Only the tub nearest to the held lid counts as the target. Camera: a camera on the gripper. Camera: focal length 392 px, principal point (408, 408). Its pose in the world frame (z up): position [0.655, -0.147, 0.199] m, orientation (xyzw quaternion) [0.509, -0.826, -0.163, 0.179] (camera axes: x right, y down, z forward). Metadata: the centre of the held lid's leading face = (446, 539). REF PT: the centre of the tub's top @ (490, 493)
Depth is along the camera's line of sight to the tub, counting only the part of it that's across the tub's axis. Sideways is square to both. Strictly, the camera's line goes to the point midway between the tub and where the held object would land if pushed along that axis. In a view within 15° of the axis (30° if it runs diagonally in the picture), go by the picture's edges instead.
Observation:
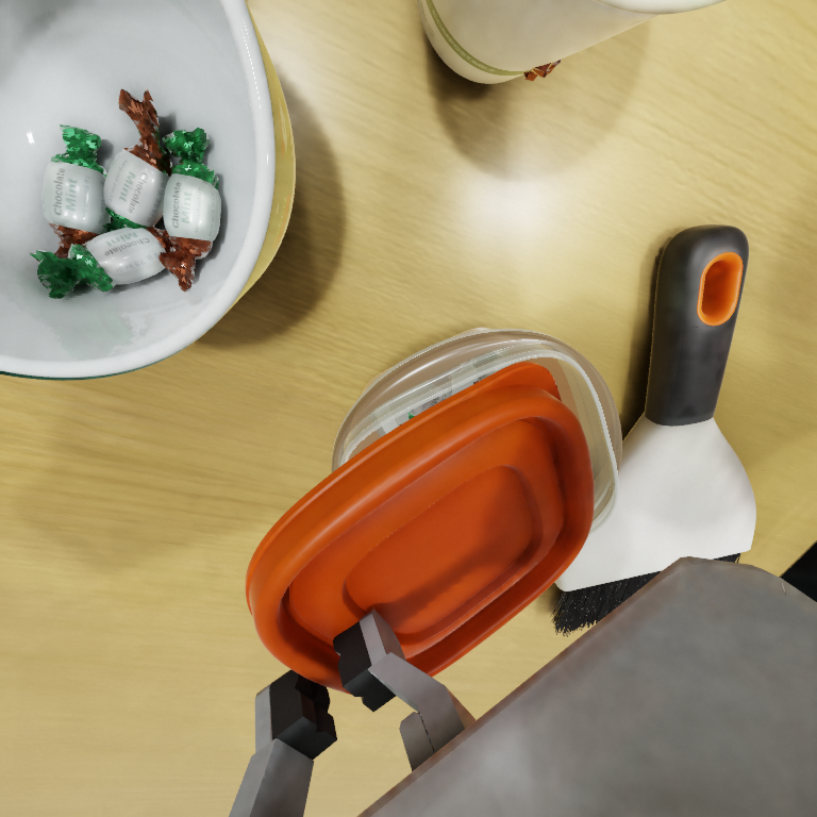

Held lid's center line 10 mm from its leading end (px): (462, 562)
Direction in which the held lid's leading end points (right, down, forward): [-0.44, -0.48, 0.76]
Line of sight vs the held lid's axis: 58°
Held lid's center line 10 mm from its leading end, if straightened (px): (453, 563)
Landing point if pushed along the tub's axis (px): (433, 493)

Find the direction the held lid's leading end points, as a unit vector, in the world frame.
[0.20, 0.26, -0.94]

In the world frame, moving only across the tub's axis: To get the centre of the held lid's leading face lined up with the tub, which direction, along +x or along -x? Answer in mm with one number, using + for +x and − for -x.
-12

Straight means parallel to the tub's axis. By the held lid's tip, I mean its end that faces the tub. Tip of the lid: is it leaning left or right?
Left.

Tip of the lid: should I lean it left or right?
Right.

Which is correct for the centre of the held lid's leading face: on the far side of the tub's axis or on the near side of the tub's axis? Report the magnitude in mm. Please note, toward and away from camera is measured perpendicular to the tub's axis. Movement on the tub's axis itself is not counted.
Near side, 11 mm

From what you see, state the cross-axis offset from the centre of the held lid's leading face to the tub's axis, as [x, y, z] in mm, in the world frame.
[-12.4, -20.6, 0.0]

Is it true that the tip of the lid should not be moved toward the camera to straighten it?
Yes

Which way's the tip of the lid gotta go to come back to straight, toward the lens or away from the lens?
Away
